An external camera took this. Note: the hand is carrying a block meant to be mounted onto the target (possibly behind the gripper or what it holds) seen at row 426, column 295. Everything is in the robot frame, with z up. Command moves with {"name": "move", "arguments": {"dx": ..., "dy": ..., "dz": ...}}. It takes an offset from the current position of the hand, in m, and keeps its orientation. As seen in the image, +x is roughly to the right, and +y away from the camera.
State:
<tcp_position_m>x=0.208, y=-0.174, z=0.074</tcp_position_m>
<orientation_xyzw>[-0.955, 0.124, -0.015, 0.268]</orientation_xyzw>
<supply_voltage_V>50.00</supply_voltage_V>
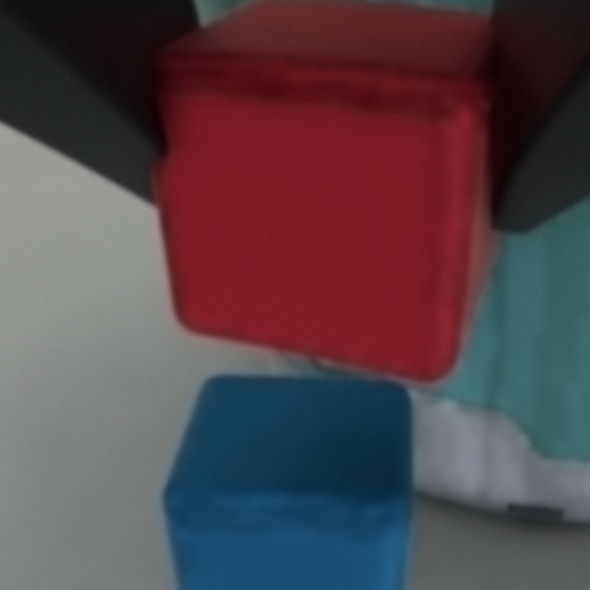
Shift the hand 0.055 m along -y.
{"name": "move", "arguments": {"dx": 0.000, "dy": -0.055, "dz": 0.000}}
